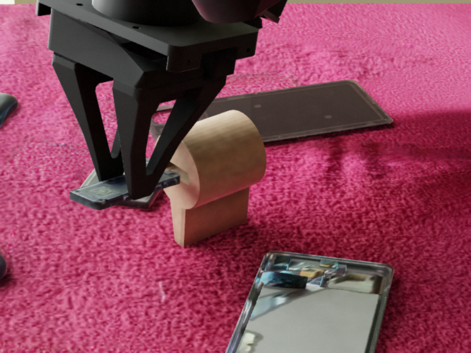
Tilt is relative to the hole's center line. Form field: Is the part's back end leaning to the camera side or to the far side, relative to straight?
The back end leans 15° to the camera side.
